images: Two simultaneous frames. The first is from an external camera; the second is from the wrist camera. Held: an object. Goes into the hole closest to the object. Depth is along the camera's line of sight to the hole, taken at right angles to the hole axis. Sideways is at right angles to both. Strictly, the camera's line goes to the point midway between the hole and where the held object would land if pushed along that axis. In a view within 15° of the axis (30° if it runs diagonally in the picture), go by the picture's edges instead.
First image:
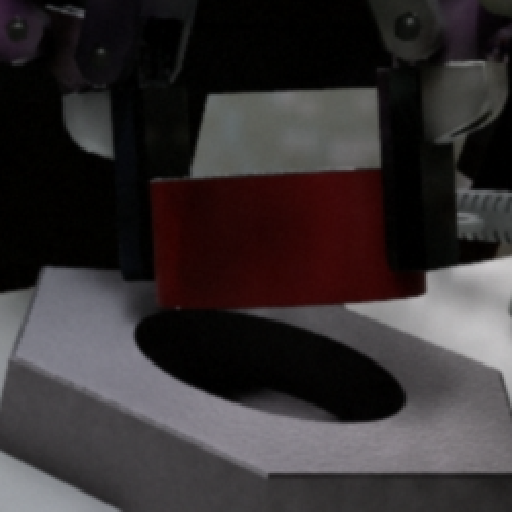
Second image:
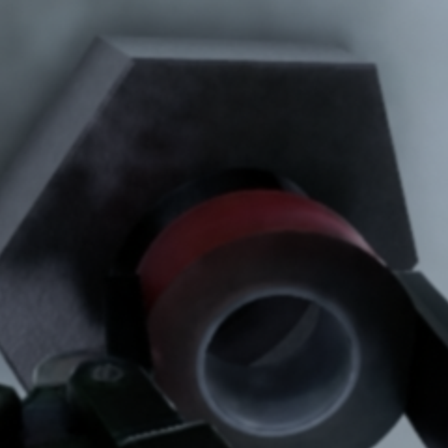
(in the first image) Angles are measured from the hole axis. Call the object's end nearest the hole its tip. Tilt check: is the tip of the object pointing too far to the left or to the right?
right
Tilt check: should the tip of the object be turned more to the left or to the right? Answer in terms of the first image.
left
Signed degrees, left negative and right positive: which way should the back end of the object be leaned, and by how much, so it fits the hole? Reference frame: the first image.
+17°
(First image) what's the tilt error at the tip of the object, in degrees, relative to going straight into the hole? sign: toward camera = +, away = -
+14°
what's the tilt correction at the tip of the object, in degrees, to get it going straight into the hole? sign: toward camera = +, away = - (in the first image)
-14°
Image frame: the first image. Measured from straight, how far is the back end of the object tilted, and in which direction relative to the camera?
14°, away from the camera
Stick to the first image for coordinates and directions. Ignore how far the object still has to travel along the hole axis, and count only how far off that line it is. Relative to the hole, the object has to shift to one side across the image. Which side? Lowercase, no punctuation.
left
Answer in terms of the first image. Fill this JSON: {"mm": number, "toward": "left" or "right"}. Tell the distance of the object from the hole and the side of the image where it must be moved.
{"mm": 1.0, "toward": "left"}
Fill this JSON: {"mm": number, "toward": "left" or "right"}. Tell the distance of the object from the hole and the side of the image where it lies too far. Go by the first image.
{"mm": 1.0, "toward": "right"}
